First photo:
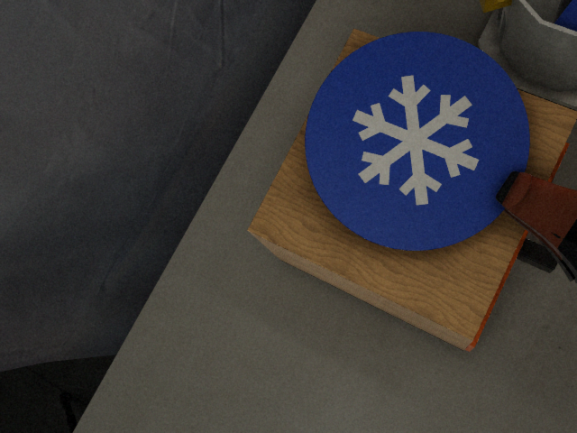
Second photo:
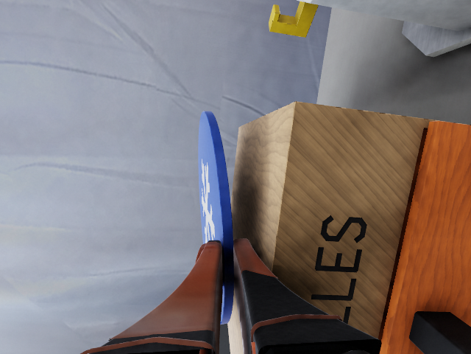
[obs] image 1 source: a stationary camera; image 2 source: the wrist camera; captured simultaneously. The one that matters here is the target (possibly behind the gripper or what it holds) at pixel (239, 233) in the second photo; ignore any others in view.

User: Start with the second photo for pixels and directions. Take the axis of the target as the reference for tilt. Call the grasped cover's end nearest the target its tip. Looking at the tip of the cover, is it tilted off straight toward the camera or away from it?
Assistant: Away
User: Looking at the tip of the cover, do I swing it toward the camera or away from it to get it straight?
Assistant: Toward
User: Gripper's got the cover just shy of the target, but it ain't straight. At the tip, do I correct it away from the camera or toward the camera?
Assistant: Toward
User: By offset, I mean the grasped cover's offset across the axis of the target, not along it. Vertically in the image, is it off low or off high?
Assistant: High
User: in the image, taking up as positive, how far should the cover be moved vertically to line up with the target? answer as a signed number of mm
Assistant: -16 mm
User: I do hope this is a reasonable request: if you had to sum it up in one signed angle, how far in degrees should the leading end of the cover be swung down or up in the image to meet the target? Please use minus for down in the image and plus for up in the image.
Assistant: -9°
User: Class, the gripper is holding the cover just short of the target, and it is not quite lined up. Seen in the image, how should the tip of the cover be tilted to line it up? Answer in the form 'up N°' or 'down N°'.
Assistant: down 9°
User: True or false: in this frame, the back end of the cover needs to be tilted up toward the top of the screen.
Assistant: True
